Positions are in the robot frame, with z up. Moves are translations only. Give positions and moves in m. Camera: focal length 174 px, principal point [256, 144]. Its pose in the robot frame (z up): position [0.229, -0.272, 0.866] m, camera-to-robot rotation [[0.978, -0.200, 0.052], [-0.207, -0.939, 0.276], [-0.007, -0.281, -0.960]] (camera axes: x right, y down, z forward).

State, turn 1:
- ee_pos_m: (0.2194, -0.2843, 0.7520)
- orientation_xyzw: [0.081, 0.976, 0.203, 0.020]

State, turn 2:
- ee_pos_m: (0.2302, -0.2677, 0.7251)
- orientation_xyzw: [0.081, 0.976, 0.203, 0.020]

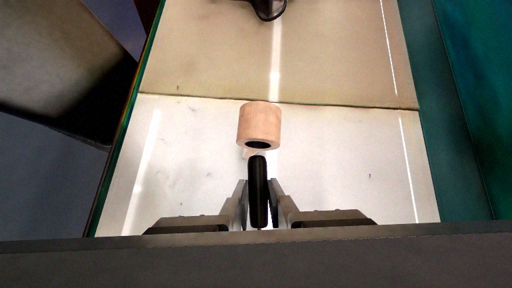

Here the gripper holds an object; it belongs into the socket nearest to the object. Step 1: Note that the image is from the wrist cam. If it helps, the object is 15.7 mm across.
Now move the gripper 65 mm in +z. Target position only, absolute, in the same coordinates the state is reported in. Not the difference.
(0.2302, -0.2677, 0.7901)

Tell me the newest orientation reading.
[0.081, 0.976, 0.203, 0.020]
